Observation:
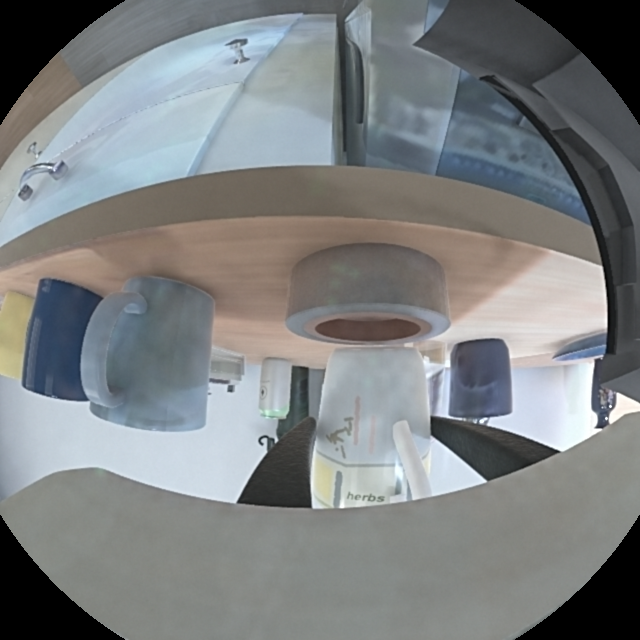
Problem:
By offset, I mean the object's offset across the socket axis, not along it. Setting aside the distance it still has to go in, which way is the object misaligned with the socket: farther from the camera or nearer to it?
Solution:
Farther
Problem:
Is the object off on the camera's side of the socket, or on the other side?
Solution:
the other side
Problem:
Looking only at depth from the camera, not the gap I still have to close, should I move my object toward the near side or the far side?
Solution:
Toward the near side.
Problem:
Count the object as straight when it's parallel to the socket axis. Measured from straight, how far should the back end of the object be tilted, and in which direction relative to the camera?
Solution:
12°, toward the camera
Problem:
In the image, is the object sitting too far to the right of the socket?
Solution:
Yes
